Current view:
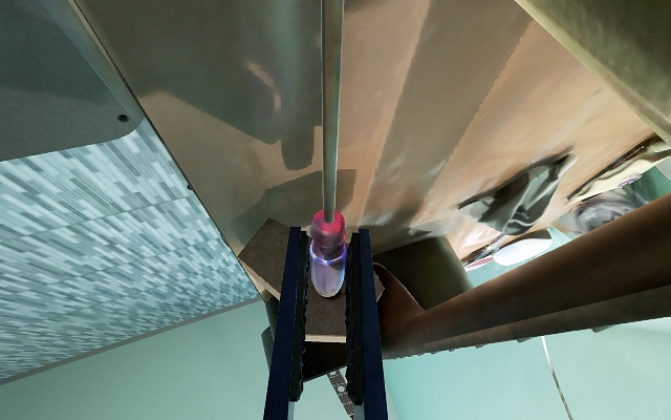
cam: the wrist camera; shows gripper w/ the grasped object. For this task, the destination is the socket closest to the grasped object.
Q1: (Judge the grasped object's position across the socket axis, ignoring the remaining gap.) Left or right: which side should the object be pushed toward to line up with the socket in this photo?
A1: right

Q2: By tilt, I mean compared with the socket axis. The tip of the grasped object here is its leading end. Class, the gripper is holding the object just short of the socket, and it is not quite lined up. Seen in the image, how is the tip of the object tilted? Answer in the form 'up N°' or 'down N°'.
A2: down 8°

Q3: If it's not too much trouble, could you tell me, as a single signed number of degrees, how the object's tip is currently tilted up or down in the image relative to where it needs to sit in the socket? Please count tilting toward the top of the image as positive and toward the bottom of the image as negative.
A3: -8°

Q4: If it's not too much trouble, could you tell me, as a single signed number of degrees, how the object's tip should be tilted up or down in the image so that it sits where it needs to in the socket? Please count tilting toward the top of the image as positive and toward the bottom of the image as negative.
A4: +8°

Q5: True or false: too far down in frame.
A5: True
